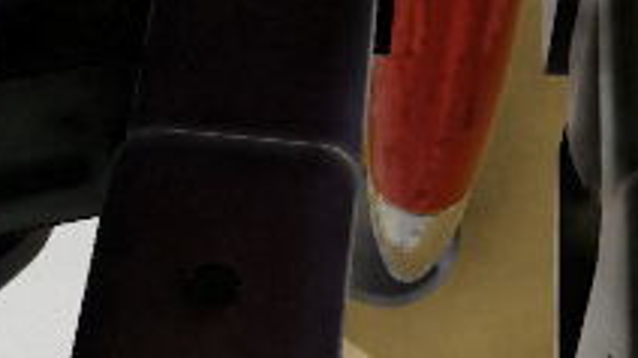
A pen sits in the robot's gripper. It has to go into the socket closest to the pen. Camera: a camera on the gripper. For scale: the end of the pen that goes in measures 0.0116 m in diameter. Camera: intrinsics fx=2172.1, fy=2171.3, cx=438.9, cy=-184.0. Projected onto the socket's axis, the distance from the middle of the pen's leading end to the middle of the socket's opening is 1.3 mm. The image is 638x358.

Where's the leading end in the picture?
(406, 267)
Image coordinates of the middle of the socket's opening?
(387, 234)
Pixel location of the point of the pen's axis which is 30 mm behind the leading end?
(437, 67)
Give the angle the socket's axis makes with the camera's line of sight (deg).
15 deg
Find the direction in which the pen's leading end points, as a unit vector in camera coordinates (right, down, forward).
[-0.10, 0.73, 0.67]
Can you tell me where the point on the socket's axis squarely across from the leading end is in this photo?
(387, 230)
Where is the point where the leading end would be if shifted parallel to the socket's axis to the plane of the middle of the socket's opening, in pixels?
(406, 271)
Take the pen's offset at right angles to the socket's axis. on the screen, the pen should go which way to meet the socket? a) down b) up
b
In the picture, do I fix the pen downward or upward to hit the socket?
Fix it upward in the picture.
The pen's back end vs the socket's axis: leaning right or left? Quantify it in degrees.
Right, 4 deg
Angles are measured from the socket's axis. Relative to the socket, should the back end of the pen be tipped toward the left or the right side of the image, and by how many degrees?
Toward the left side, 4 degrees
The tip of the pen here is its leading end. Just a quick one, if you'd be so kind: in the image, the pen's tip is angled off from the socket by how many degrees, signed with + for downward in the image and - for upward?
+22°
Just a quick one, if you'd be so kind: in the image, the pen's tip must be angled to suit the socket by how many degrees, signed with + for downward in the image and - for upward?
-22°
